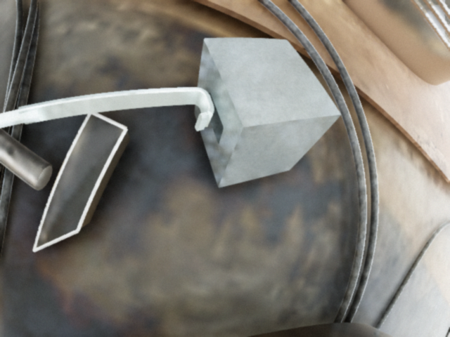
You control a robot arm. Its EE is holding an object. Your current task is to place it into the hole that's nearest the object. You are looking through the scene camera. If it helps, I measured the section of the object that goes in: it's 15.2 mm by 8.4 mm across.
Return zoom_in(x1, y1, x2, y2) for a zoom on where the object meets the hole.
zoom_in(80, 0, 270, 190)
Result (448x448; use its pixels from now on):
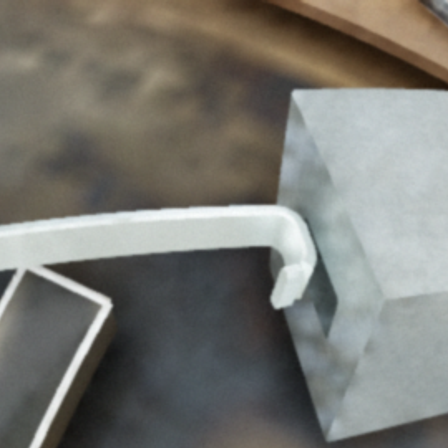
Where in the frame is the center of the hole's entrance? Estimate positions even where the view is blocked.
(315, 277)
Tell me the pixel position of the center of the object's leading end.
(305, 254)
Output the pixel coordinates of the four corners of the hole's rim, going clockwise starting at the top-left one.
(305, 214), (338, 300), (326, 341), (297, 259)
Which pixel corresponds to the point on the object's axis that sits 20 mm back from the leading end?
(180, 261)
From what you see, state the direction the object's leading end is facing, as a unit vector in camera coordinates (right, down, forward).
[0.90, -0.14, 0.41]
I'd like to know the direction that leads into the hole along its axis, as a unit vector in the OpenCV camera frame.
[0.94, -0.21, 0.29]
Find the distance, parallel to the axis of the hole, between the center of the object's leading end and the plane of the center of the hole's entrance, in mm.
3 mm
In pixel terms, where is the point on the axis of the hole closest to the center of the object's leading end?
(300, 279)
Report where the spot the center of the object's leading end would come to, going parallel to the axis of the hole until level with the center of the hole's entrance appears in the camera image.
(321, 252)
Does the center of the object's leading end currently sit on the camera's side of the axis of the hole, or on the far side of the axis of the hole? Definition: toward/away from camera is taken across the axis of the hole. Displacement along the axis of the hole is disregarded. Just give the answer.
Camera's side
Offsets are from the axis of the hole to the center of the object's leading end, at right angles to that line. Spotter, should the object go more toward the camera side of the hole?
No
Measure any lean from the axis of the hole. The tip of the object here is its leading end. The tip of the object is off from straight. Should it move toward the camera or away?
toward
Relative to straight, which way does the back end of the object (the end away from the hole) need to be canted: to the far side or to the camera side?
Far side
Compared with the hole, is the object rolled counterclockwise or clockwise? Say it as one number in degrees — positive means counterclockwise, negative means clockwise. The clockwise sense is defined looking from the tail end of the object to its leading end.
-1
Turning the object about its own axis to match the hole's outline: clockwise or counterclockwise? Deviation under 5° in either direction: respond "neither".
neither
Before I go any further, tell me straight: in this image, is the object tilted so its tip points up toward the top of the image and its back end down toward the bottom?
No
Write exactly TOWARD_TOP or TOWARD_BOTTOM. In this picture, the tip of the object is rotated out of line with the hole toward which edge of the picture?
TOWARD_BOTTOM
